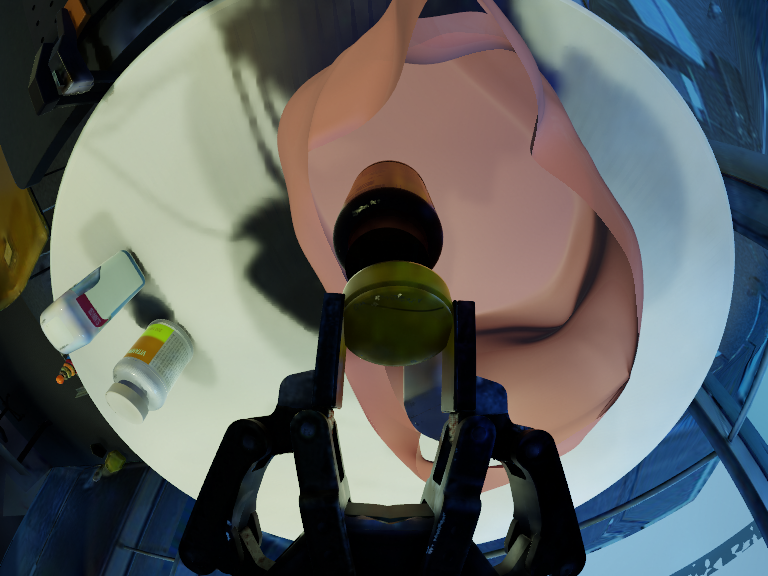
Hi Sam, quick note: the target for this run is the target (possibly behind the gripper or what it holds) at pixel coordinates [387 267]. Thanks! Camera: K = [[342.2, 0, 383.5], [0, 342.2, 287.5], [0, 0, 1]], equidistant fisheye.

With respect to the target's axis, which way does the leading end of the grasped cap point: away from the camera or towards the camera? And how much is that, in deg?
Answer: towards, 11.6 deg

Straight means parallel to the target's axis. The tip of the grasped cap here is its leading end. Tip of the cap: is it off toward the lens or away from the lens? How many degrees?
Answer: Toward the lens, 11.6°

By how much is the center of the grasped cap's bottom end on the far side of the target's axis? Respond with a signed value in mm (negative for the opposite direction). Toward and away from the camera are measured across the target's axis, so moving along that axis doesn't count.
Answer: +11

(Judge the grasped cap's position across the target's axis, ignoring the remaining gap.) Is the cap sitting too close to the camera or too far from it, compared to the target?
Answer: Too far

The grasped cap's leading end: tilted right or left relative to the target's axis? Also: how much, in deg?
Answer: left, 0.2 deg
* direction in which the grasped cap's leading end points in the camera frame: [0.01, -0.66, 0.75]
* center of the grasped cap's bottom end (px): (396, 304)
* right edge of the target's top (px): (430, 267)
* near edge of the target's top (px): (387, 227)
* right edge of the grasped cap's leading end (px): (450, 304)
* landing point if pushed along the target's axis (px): (396, 293)
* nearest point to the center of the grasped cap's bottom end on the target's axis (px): (387, 277)
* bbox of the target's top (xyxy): [345, 227, 430, 303]
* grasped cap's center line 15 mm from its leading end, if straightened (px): (396, 328)
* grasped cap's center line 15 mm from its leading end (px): (396, 335)
